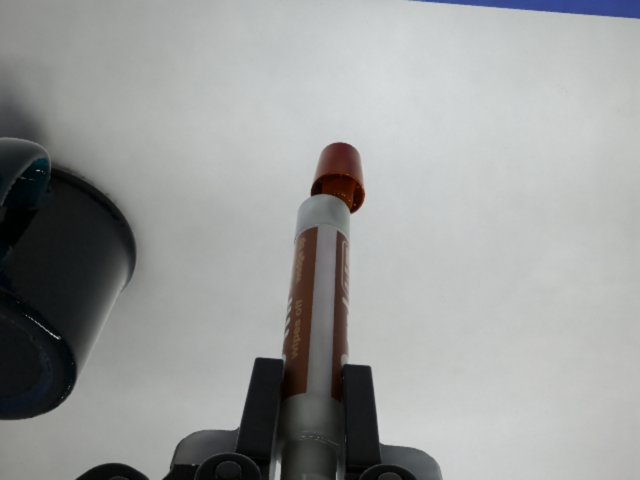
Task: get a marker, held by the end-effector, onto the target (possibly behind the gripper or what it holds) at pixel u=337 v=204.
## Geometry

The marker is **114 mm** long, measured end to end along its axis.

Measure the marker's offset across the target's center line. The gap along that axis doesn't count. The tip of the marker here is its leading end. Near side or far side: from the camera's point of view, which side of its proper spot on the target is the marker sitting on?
Far side
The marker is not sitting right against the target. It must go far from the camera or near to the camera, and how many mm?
Near to the camera, by 3.3 mm.
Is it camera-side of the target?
No.
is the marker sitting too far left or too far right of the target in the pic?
too far left
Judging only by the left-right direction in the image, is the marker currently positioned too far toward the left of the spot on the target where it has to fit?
Yes
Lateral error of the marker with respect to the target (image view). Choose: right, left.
Left
